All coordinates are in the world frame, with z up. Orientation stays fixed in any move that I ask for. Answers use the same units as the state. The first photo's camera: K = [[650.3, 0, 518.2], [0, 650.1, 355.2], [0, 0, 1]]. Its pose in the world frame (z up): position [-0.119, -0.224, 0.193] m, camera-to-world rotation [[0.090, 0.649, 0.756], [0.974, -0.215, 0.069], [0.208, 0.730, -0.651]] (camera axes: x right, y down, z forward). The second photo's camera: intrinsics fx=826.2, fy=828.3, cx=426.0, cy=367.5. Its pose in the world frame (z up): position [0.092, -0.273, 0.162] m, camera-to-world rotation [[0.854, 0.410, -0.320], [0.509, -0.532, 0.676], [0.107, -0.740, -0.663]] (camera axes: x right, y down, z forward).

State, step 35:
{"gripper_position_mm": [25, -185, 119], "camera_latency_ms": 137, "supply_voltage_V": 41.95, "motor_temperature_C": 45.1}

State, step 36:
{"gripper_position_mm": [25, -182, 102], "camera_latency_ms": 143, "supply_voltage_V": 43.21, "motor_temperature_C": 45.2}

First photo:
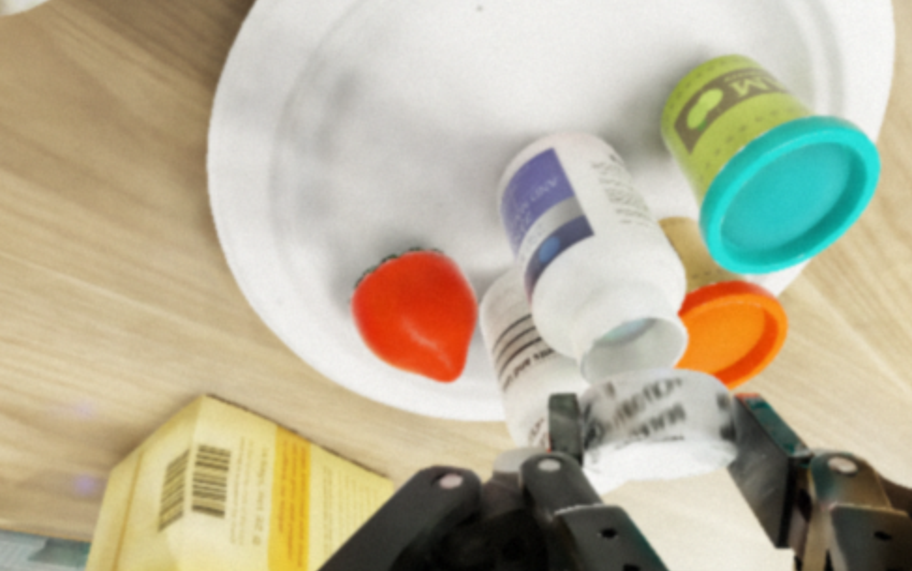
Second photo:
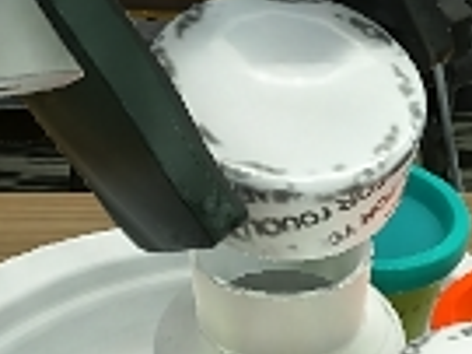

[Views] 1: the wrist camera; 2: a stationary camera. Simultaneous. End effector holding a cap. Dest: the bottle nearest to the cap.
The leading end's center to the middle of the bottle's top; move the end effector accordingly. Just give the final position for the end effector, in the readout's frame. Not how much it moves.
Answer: [25, -182, 88]
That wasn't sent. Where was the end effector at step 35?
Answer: [25, -185, 119]
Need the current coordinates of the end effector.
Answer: [25, -182, 102]
